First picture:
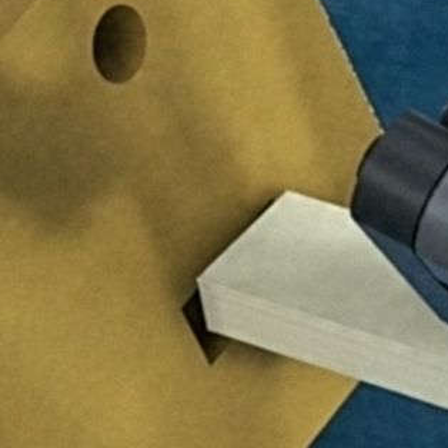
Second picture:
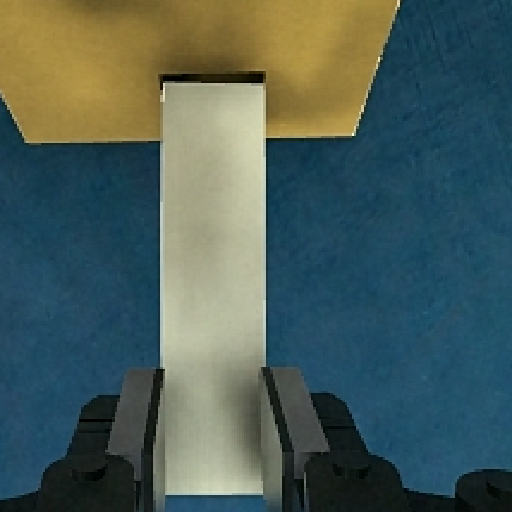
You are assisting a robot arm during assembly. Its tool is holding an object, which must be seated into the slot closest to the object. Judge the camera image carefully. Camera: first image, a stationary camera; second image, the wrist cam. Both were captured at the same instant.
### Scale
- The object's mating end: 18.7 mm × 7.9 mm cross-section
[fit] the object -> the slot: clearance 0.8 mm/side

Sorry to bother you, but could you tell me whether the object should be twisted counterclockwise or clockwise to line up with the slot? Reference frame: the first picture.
Counterclockwise

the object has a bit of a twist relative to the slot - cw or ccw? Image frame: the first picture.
cw

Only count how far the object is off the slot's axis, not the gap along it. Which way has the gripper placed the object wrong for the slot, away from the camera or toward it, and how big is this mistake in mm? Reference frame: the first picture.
Toward the camera, 2.8 mm.

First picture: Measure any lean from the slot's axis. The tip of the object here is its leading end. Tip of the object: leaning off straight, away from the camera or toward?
Toward

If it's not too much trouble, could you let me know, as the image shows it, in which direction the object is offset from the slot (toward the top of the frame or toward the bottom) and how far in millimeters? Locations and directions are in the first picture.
Toward the top of the frame, 2.8 mm

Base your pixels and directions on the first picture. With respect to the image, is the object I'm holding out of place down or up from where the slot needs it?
up

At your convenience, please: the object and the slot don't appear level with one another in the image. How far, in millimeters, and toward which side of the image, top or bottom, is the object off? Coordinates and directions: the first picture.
Toward the top, 2.8 mm

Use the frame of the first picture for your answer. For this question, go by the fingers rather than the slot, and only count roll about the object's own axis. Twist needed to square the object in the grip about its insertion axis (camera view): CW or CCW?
CCW

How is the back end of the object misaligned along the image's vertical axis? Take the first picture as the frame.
Tilted down

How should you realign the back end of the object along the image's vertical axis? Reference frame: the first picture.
Tilt it up
